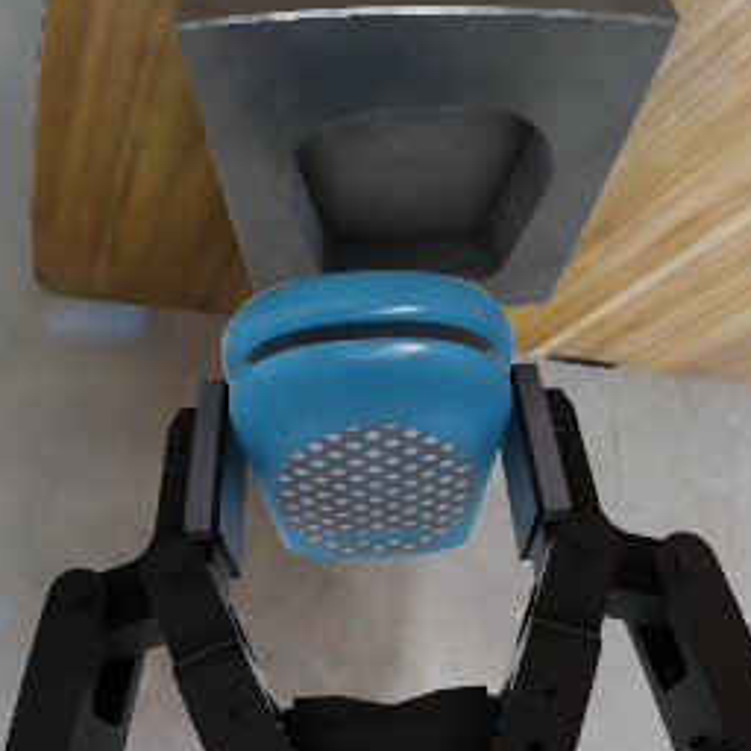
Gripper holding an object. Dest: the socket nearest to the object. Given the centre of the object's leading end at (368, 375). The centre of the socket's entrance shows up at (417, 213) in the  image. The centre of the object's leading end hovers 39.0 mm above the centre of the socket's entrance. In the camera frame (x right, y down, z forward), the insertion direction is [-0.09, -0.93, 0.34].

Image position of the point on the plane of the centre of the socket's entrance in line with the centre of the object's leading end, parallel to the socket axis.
(358, 225)

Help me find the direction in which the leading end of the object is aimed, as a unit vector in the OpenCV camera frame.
[-0.08, -0.86, 0.50]

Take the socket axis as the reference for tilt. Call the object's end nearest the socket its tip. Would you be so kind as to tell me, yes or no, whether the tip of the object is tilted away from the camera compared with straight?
Yes

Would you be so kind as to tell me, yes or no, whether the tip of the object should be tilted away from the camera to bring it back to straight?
No

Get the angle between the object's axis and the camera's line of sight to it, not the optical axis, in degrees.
59

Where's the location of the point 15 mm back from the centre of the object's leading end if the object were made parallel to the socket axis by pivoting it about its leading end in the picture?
(372, 442)

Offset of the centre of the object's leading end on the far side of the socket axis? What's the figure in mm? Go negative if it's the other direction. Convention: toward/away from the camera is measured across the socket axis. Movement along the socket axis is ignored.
3

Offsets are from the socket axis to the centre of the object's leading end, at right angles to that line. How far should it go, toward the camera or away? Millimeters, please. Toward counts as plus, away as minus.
+3 mm

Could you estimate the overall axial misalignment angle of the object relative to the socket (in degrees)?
10

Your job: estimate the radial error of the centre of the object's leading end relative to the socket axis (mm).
15
